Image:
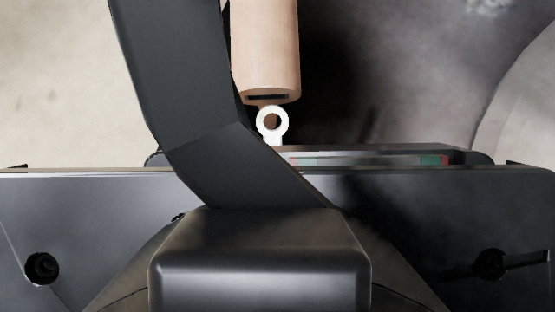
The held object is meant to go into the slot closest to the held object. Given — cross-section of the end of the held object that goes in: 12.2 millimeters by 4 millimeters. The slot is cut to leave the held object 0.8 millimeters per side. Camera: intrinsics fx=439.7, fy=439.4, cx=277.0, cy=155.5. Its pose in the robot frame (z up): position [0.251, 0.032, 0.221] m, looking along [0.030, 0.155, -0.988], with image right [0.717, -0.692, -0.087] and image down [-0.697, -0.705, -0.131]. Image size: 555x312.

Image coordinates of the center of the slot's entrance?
[266, 97]

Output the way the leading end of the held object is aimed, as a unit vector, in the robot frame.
[0.66, 0.66, 0.36]

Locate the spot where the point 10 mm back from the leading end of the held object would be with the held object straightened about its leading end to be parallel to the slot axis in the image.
[273, 131]

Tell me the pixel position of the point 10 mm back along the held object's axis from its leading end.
[272, 131]

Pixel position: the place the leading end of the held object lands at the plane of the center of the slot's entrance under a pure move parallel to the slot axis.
[271, 100]

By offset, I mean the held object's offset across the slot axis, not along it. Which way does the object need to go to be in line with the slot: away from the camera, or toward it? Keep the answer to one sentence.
It needs to go toward the camera.

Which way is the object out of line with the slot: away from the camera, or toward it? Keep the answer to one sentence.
It is out of line away from the camera.

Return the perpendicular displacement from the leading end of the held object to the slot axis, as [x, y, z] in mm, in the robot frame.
[-1.0, 0.9, 5.3]

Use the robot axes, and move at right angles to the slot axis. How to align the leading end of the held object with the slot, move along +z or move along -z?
+z

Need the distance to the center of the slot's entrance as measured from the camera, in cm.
16.1 cm

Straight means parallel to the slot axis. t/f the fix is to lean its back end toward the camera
true

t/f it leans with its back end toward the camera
false

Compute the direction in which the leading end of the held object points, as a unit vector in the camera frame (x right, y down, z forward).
[-0.02, -0.97, -0.24]

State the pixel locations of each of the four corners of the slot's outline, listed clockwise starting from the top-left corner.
[247, 95], [285, 94], [285, 98], [248, 99]

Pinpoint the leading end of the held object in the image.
[272, 105]

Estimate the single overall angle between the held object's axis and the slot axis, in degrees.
21°
